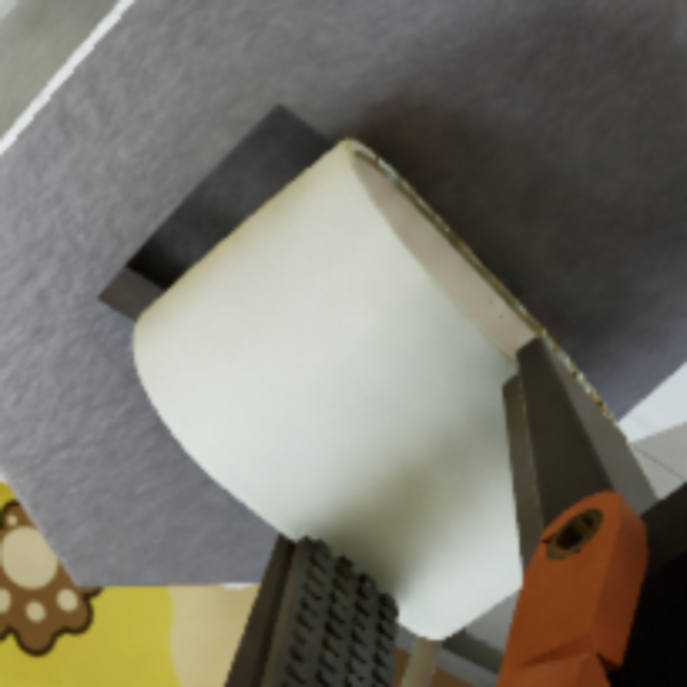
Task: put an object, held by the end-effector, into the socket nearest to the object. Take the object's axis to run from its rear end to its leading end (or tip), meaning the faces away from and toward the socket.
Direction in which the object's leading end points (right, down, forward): [-0.20, -0.58, 0.79]
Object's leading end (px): (385, 339)

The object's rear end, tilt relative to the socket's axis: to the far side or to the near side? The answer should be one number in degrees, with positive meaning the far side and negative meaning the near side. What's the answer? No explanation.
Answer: -10

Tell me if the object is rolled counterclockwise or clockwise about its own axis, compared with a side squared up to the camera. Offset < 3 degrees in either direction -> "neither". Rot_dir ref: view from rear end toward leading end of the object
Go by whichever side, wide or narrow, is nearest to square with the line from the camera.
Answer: Counterclockwise
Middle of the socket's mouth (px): (352, 315)

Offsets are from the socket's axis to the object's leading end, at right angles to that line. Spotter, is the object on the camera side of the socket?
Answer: No

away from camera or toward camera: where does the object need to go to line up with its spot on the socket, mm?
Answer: toward camera, 3.4 mm

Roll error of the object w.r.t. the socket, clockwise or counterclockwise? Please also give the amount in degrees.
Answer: 5 degrees clockwise

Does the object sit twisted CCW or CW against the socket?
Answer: It sits twisted 5° CW.

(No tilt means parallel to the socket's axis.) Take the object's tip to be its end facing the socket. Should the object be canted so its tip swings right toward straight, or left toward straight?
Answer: Left

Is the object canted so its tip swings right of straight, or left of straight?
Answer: Right
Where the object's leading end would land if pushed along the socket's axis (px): (376, 320)
